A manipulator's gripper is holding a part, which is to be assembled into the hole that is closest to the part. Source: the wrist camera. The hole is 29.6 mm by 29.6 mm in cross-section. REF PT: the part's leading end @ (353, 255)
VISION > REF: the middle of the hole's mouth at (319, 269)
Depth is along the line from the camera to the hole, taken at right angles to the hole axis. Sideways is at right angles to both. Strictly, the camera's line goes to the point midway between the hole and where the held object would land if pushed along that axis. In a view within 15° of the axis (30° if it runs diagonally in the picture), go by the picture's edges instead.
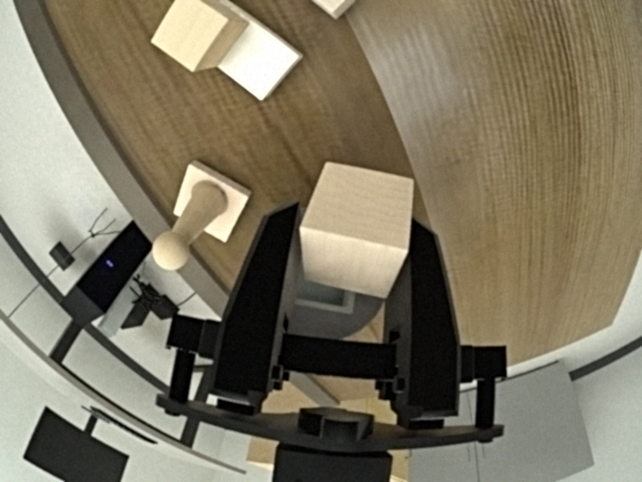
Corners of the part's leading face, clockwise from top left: (324, 217), (396, 233), (386, 299), (303, 280)
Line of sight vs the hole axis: 18°
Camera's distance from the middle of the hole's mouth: 13.0 cm
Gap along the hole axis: 29.1 mm
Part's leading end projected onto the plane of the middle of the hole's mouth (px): (341, 278)
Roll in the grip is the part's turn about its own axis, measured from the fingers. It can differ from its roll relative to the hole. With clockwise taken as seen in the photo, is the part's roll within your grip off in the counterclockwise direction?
No
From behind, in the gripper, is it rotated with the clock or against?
with
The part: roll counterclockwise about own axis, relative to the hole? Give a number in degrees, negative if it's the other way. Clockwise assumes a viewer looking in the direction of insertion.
-6
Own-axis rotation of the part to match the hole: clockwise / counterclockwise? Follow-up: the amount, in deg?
Counterclockwise, 6°
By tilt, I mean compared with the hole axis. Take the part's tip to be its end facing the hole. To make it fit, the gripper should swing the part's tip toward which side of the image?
Left
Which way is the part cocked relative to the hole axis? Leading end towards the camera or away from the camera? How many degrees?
Towards, 10°
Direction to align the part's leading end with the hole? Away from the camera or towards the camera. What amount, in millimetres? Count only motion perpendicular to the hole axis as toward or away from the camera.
Away, 0.2 mm
